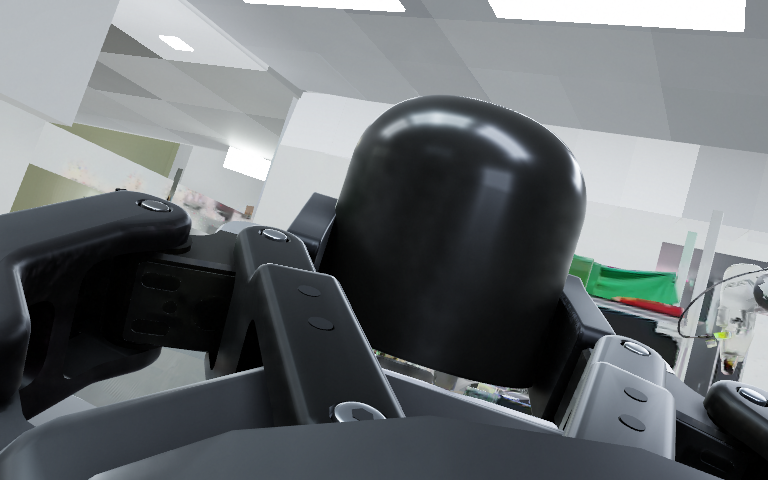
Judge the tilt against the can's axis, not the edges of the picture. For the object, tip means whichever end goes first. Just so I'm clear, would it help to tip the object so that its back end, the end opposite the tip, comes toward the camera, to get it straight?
No
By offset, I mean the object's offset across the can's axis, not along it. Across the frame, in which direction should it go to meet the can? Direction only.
left
